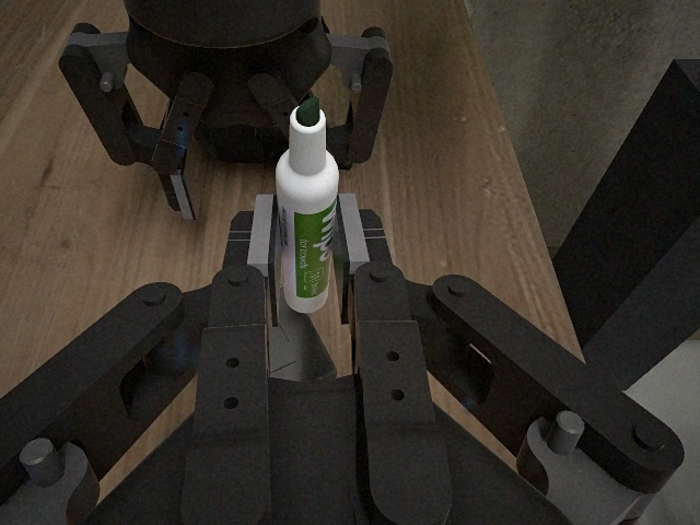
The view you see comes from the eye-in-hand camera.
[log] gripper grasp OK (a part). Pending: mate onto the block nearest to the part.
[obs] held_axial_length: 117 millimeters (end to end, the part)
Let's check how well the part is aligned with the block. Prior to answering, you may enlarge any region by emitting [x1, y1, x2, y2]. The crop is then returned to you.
[80, 110, 490, 520]
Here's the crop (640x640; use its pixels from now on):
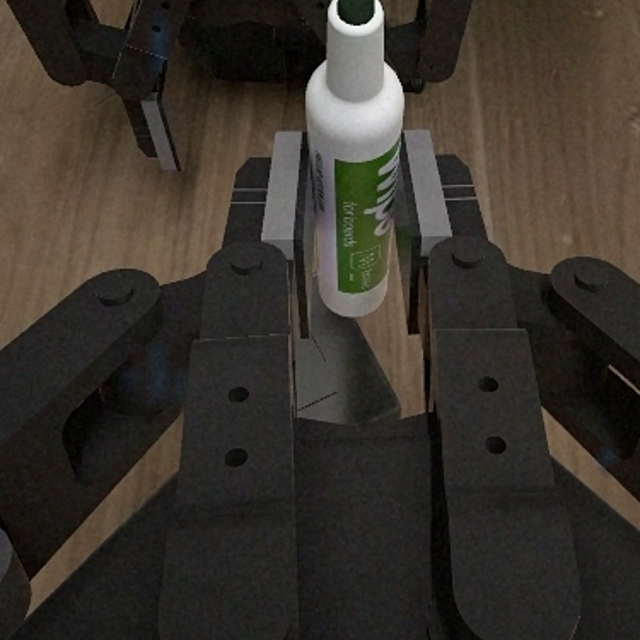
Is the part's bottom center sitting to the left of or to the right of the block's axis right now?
right
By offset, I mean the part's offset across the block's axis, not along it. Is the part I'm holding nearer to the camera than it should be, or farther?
It's farther than it should be.
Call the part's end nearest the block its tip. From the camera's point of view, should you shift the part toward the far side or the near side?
The near side
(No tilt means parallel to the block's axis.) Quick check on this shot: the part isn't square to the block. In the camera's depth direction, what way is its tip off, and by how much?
Away from the camera, 13.3°
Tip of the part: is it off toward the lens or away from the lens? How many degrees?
Away from the lens, 13.3°
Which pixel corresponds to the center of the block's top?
x=278, y=367
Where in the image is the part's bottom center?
x=353, y=285
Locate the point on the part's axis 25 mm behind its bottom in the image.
x=353, y=248
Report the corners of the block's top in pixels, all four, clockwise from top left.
x=159, y=329, x=327, y=265, x=403, y=407, x=219, y=491
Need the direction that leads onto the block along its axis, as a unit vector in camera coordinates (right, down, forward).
[-0.05, 0.60, 0.80]
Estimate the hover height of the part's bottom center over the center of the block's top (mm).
29 mm
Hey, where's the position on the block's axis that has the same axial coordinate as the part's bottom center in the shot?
x=268, y=314
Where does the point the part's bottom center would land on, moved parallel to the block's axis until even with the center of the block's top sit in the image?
x=354, y=339
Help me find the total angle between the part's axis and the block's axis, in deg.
13.3°
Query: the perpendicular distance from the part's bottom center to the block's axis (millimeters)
23 mm
